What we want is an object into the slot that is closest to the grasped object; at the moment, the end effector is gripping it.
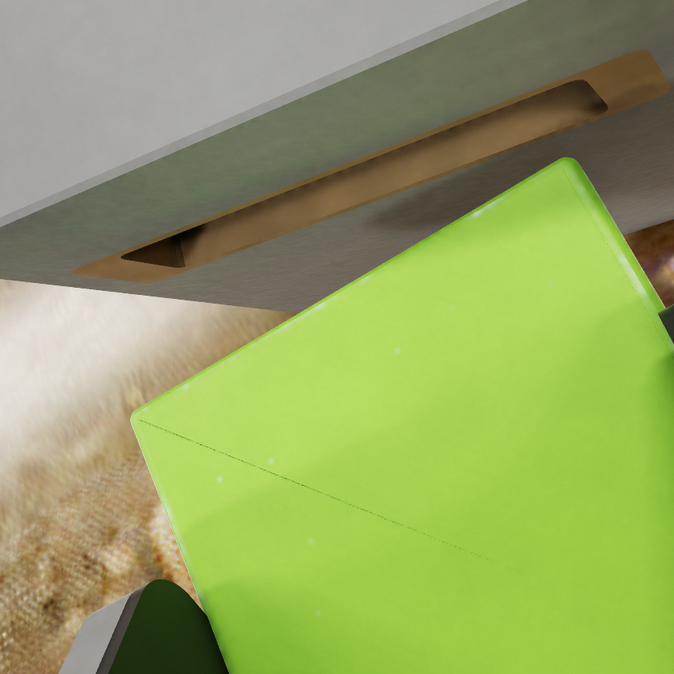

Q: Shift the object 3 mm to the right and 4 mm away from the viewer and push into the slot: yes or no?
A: No. Swing the object's tail end 11 degrees to the left and 8 degrees away from the viewer, pivoting on its leading end. Turn it 5 degrees anticlockwise, as seen from its tail end. Then make that move, and push it straight in.
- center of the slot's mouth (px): (351, 187)
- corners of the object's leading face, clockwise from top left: (122, 413), (569, 147), (589, 178), (176, 418)
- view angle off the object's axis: 72 degrees
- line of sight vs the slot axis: 73 degrees
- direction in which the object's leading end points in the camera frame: [-0.40, -0.86, 0.32]
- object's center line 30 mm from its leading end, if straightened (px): (427, 623)
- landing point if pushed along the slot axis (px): (322, 183)
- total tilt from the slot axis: 14 degrees
